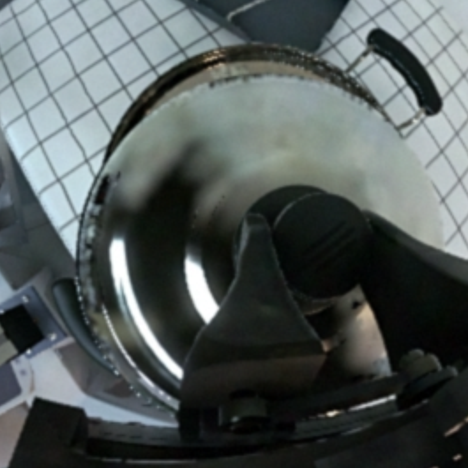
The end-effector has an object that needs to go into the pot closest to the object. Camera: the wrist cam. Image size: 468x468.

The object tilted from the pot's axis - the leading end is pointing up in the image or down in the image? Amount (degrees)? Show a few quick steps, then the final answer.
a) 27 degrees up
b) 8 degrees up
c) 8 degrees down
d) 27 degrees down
Leading end at (275, 253)
50 mm back along its center line: (304, 250)
If it were straight, that would be at (300, 269)
The difference has a component of 17.8 px up in the image
At about 2.44 px/mm, that's 17.8 / 2.44 = 7.3 mm
Its rear end leans asin(7.3 / 50) = 8° that way, so its leading end points down in the image
Answer: c

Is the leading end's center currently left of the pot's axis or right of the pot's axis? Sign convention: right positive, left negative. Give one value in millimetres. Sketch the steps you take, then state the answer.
Leading end at (275, 253), pot at (266, 198)
Gap along the axis ≈ 39.8 mm
Pushed straight in, it lands at (263, 246)
Its miss has a component of 3.5 px left
Scale that way ≈ 1.5 px/mm
Offset = 3.5 / 1.5 = 2.3 mm
Answer: -2.3

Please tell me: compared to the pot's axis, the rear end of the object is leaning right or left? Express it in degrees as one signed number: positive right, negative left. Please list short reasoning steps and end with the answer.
Leading end at (275, 253)
50 mm back along its center line: (304, 250)
If it were straight, that would be at (300, 269)
The difference has a component of 4.0 px right
At about 2.41 px/mm, that's 4.0 / 2.41 = 1.7 mm
Its rear end leans asin(1.7 / 50) = 2° that way, so its leading end points left
Answer: 2

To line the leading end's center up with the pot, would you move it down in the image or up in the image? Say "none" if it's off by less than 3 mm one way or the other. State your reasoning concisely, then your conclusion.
Leading end at (275, 253), pot at (266, 198)
Gap along the axis ≈ 39.8 mm
Pushed straight in, it lands at (263, 246)
Its miss has a component of 47.3 px down in the image
Scale that way ≈ 1.51 px/mm
Offset = 47.3 / 1.51 = 31.3 mm
Answer: up

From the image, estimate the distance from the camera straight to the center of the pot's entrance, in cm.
22.5 cm
